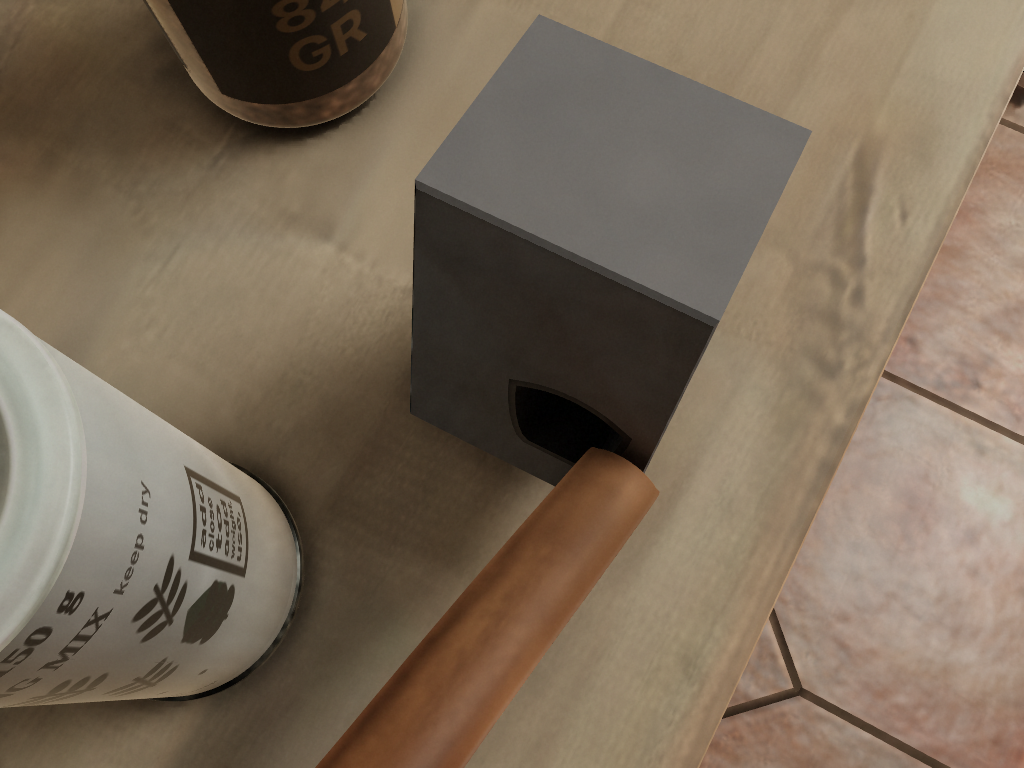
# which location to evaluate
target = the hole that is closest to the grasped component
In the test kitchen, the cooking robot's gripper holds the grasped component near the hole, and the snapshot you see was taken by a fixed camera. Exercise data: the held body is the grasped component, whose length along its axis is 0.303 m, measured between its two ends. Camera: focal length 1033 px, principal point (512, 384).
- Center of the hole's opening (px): (563, 429)
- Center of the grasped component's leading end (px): (619, 482)
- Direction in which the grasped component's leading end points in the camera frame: [0.57, -0.59, 0.58]
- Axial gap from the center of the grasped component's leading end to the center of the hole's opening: 2.9 mm
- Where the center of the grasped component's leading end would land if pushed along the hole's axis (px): (627, 468)
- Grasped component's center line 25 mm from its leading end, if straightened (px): (549, 623)

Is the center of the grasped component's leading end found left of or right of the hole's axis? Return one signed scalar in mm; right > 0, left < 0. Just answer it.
+11.4

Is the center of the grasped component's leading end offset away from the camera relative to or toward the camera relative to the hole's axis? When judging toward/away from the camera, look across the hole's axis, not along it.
Away

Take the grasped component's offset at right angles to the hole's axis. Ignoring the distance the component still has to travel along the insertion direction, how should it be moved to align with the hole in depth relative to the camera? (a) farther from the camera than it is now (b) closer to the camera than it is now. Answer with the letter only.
b

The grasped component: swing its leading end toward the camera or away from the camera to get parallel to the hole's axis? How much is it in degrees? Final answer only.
8° toward

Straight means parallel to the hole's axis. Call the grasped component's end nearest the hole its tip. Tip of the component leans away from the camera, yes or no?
Yes

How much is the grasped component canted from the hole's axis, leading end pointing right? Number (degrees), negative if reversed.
+10

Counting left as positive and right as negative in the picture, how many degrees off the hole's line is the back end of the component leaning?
10°
